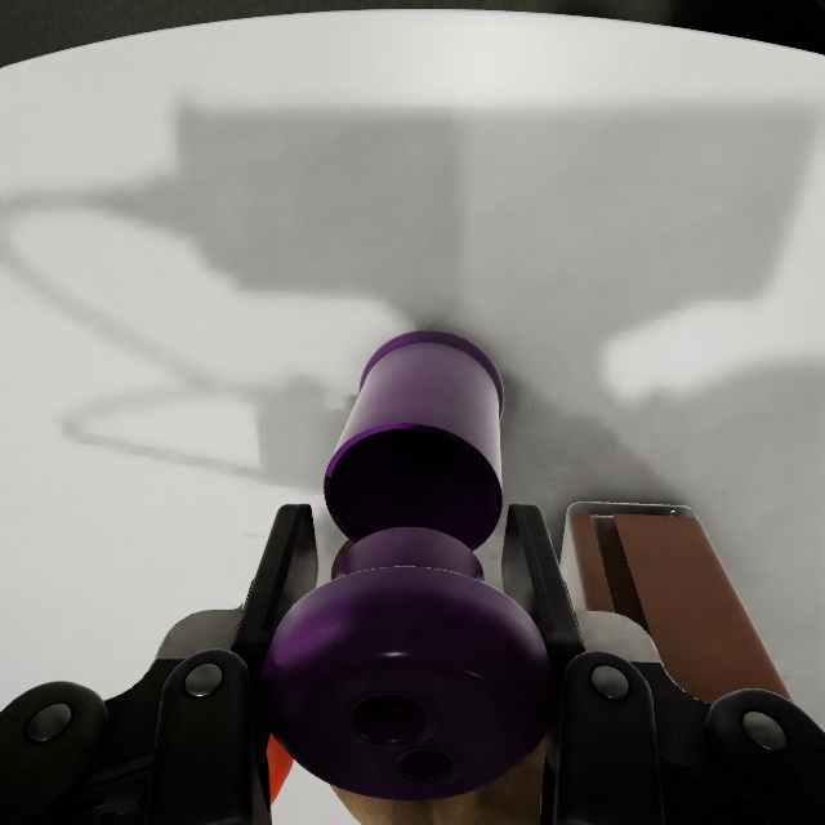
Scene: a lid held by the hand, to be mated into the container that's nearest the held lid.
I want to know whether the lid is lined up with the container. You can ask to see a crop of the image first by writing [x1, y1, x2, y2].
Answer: [230, 355, 700, 825]
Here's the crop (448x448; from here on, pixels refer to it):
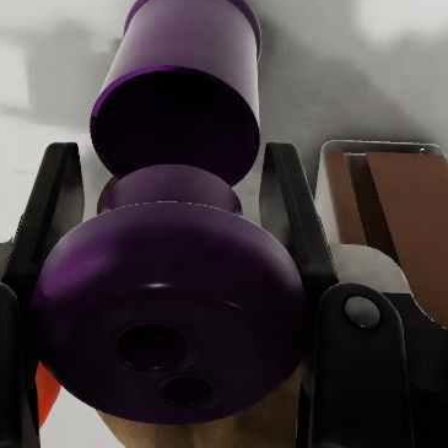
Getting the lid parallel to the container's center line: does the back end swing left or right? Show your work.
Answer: Leading end at (172, 218)
30 mm back along its center line: (168, 367)
If it were straight, that would be at (148, 366)
The difference has a component of 19.1 px right
At about 6.48 px/mm, that's 19.1 / 6.48 = 2.9 mm
Its back end leans asin(2.9 / 30) = 6° that way, so its leading end points left
Final answer: Left
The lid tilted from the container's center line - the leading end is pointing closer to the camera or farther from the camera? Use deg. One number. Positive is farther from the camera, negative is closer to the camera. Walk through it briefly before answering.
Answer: If it were straight, the lid would be seen about 48° from end-on
It's seen about 47° from end-on
Its back end leans 48 - 47 = 1° closer to the camera, so its leading end points farther from the camera
Final answer: +1
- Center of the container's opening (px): (173, 138)
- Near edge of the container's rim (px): (184, 72)
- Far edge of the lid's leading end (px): (163, 264)
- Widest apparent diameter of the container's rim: 158 px
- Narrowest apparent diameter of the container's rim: 124 px
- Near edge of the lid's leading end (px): (181, 164)
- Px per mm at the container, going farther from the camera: 3.1
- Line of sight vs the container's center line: 39°
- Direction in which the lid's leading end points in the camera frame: [0.02, -0.49, 0.87]
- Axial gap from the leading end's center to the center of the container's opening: 25.0 mm
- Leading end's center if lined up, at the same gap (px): (158, 215)
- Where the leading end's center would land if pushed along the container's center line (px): (184, 140)
